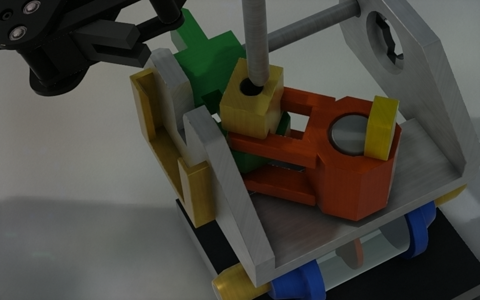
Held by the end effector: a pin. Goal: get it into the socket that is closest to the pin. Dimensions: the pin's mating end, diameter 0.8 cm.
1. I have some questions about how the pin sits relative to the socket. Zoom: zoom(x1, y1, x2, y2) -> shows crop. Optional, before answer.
zoom(220, 20, 320, 120)
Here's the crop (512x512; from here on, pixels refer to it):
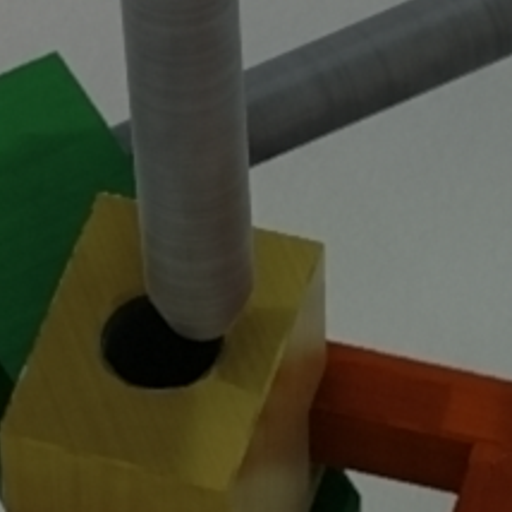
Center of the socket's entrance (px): (161, 336)
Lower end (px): (202, 314)
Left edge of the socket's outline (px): (101, 339)
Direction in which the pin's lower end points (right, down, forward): [0.06, 0.56, 0.82]
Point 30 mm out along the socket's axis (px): (150, 68)
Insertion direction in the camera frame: [0.04, 0.55, 0.83]
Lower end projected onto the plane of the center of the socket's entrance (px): (203, 345)
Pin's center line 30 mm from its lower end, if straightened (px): (195, 40)
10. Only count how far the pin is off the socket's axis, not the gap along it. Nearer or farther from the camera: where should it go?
farther
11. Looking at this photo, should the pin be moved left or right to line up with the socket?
It should be moved left.
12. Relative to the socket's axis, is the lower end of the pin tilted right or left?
Right
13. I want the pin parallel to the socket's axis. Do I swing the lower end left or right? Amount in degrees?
Left, 2 degrees
